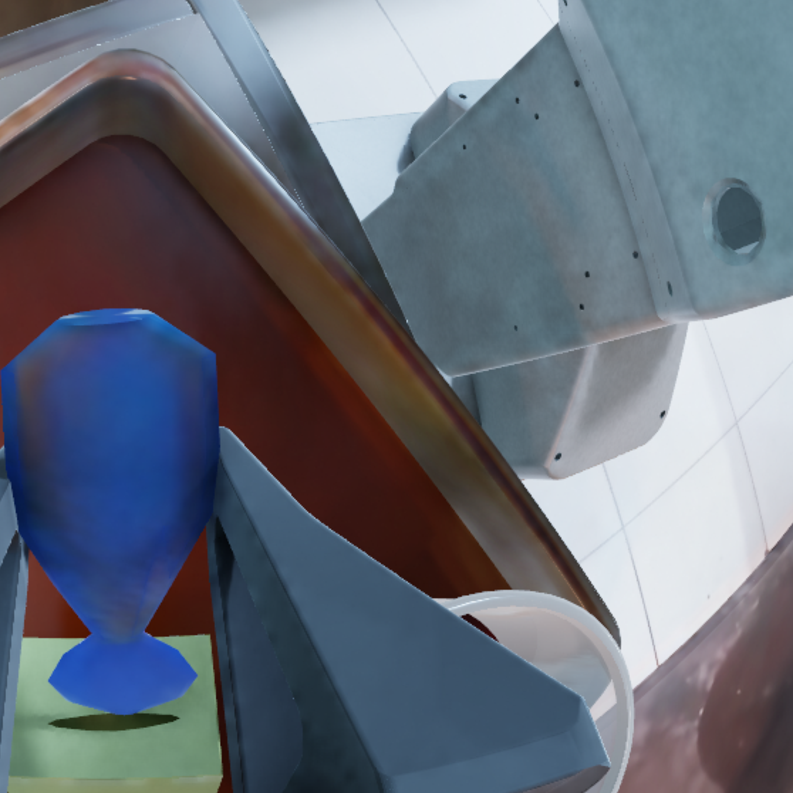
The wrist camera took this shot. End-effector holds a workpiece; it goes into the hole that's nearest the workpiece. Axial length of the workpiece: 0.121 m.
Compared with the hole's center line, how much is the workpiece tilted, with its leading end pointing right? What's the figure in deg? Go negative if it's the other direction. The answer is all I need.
-0.4

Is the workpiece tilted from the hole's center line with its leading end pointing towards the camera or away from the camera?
Away

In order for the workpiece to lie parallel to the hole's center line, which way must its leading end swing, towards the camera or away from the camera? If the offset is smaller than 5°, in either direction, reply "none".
none

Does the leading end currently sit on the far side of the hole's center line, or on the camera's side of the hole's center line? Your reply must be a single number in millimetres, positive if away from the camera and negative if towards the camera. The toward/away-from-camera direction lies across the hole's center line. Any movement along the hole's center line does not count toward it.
-3.2
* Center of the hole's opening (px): [113, 722]
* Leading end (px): [124, 709]
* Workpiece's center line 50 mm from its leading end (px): [120, 620]
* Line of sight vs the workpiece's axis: 20.7°
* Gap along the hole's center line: 16.7 mm
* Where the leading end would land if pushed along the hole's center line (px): [126, 731]
